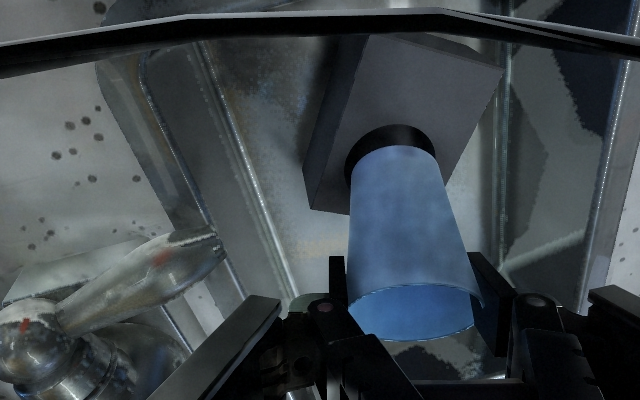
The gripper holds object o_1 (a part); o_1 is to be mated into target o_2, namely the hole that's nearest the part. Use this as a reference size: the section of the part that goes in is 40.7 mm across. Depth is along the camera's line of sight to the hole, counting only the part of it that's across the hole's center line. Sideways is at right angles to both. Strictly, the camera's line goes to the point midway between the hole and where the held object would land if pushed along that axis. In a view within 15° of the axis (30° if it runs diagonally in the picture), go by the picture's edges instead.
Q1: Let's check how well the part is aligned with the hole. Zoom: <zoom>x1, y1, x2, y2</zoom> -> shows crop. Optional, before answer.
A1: <zoom>290, 70, 620, 400</zoom>
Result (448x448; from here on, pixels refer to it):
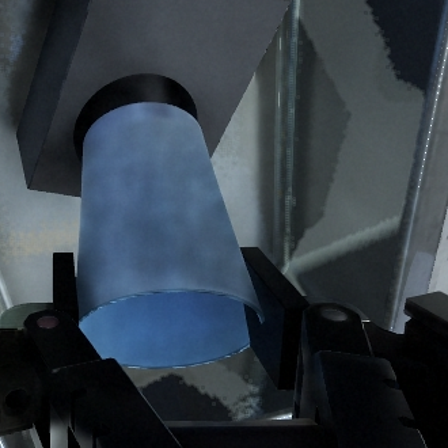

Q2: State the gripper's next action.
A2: Tilt the part's back end 16° right and 11° closer to the camera, pivoting on its leading end. Then push it straight in.

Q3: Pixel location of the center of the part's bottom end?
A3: [141, 142]

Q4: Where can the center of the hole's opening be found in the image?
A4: [135, 131]

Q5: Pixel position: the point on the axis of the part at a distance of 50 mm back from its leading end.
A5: [159, 277]

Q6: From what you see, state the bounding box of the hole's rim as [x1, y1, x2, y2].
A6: [73, 73, 197, 183]

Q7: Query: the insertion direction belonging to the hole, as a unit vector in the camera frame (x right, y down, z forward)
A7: [-0.14, -0.55, 0.82]

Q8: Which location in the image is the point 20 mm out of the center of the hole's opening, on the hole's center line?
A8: [153, 163]

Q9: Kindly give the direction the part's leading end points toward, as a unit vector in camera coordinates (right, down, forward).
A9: [0.01, -0.78, 0.63]

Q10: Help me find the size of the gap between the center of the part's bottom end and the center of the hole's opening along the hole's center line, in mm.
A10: 7 mm

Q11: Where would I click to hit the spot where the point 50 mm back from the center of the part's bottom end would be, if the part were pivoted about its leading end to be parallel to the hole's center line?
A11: [196, 240]

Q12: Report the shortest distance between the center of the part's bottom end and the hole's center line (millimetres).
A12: 0 mm
